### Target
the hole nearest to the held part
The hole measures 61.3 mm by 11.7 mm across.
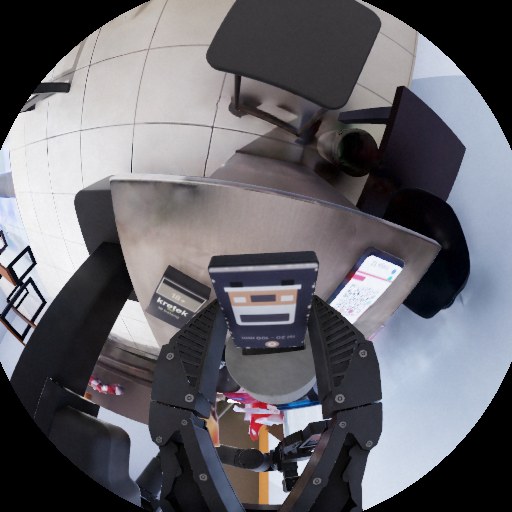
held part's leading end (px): (269, 343)
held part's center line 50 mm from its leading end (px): (266, 311)
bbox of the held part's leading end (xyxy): [235, 337, 302, 348]
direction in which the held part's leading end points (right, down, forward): [0.09, 0.80, 0.60]
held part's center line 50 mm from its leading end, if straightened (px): (259, 311)
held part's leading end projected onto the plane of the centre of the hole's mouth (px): (271, 351)
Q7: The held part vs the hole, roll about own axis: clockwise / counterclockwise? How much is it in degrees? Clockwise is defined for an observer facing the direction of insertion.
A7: clockwise, 1.4°
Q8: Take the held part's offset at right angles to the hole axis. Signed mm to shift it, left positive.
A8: -2.8 mm
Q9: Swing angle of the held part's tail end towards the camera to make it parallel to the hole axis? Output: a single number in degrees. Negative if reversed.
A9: -1.5
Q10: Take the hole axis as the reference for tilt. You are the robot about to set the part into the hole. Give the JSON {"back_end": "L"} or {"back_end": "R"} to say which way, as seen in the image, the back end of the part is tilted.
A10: {"back_end": "R"}
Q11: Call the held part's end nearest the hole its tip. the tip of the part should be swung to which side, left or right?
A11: right
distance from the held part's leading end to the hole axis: 3.9 mm
